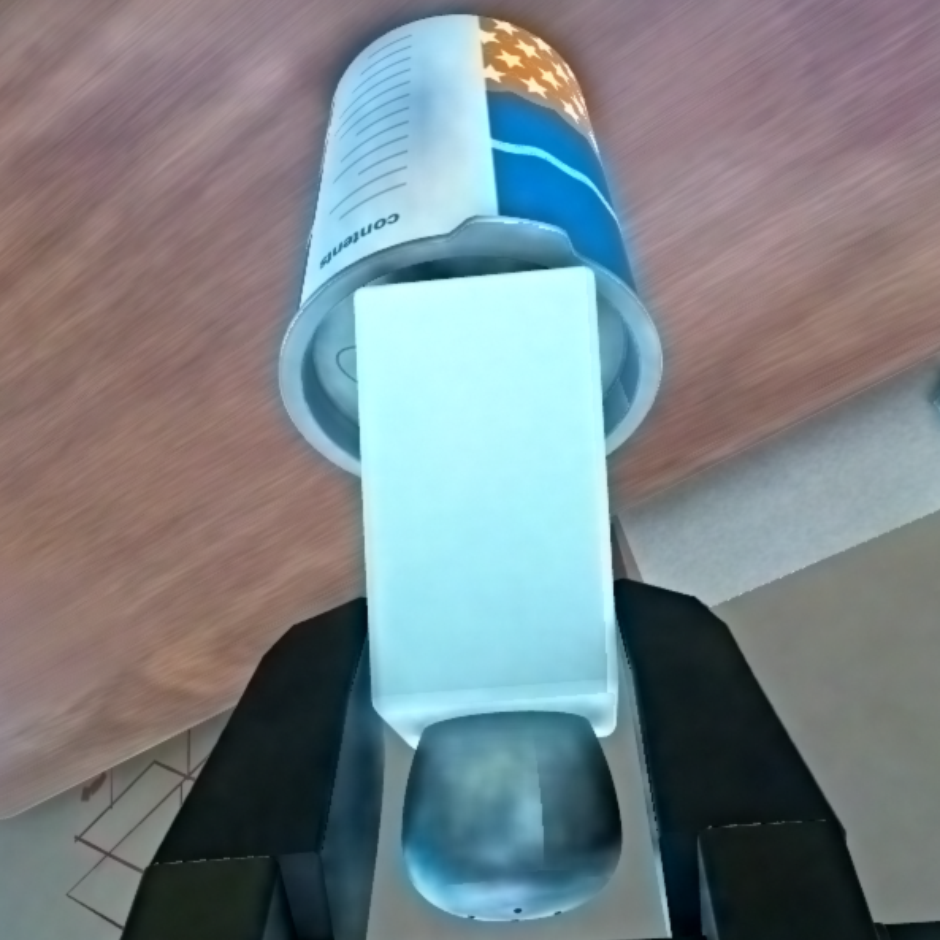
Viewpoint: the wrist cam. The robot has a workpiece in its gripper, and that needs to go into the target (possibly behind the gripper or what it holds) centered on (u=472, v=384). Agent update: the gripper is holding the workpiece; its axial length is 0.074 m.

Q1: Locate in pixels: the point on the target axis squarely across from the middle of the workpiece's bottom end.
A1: [473, 408]
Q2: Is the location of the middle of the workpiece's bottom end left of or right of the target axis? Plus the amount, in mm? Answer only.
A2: 2 mm right
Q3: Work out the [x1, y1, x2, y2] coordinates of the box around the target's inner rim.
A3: [302, 258, 638, 487]
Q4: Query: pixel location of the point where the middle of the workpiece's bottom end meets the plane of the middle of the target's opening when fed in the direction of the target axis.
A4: [483, 312]
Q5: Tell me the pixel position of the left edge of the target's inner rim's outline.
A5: [303, 393]
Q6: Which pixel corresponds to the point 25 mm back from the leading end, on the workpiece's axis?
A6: [492, 489]
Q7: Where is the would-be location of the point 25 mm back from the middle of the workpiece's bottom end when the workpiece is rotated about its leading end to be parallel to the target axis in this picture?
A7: [491, 466]
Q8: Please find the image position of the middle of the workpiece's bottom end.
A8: [484, 335]
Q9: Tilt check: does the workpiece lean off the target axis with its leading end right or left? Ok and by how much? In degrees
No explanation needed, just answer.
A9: 0.1° left
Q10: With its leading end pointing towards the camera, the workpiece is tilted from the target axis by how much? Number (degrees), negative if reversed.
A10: 14.4
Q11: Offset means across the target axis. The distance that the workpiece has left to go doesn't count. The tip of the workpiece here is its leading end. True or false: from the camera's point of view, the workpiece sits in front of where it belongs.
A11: True
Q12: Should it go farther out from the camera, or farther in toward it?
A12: Farther out from the camera, 17 mm.
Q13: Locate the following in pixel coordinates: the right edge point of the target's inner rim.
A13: [639, 376]
